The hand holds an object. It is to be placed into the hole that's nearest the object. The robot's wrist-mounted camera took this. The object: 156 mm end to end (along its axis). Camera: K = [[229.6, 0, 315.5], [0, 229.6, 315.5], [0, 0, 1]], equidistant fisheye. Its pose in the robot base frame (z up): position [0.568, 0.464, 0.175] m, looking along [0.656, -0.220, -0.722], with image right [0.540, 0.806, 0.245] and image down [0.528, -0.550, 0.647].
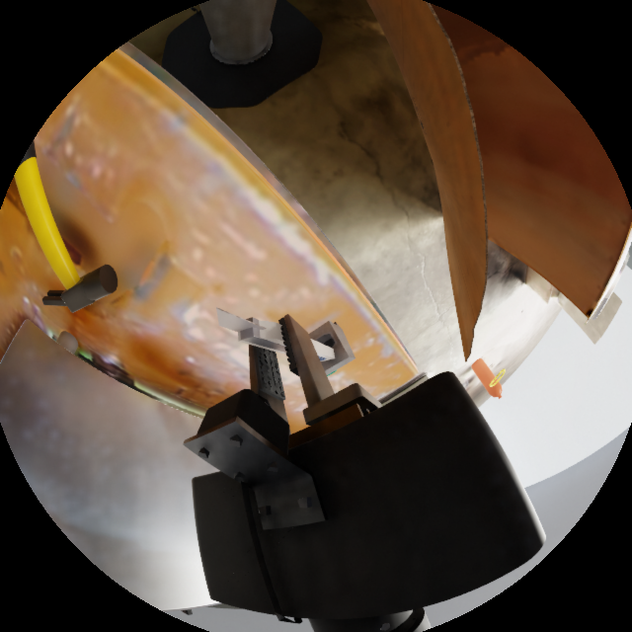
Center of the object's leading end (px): (325, 355)
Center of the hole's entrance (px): (324, 343)
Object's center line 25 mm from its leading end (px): (316, 352)
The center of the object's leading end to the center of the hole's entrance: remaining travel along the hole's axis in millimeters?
Can't tell exactly at this size: roughly 0 to 15 mm. A closer look would settle it.
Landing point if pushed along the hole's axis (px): (325, 355)
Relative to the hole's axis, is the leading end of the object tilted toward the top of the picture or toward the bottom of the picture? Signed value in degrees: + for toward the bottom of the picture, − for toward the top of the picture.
3
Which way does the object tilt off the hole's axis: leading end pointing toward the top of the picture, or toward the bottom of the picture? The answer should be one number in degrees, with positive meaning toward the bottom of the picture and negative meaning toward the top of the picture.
3
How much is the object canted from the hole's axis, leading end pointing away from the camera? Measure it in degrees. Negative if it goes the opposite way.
1
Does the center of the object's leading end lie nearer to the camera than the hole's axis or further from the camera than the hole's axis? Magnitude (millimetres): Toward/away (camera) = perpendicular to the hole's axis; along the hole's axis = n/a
5 mm nearer
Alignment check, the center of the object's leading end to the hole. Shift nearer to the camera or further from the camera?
Further
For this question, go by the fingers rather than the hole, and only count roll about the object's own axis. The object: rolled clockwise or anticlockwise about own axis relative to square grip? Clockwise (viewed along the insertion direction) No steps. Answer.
Clockwise
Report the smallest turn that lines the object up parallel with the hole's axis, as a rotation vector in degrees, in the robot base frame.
[1, 1, 2]
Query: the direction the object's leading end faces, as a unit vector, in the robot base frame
[0.92, -0.05, -0.38]
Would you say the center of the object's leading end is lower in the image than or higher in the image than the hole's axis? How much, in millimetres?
12 mm lower
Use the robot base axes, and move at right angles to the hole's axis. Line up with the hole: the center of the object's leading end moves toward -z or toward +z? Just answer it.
-z
